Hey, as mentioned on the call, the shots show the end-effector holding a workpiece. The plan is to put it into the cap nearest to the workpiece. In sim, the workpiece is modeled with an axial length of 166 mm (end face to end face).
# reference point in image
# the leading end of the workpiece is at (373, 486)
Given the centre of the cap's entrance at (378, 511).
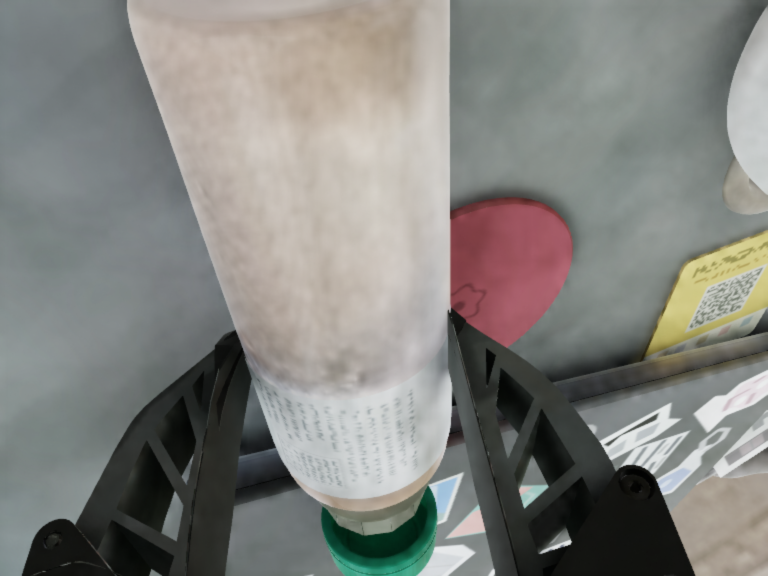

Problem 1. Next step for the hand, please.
Swing the workpiece's back end 2.8° to the far side, pivoting on its leading end. Shift the workpiece 0.5 mm right and 2.9 mm to the near side. Then guide it straight in.
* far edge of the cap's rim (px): (372, 469)
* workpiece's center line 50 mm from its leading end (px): (357, 397)
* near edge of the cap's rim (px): (386, 557)
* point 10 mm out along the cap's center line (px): (376, 495)
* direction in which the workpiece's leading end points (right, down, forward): [0.08, 0.72, 0.69]
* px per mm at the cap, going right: 2.9
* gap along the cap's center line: 11.4 mm
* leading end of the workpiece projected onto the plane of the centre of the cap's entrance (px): (376, 504)
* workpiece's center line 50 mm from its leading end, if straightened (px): (358, 390)
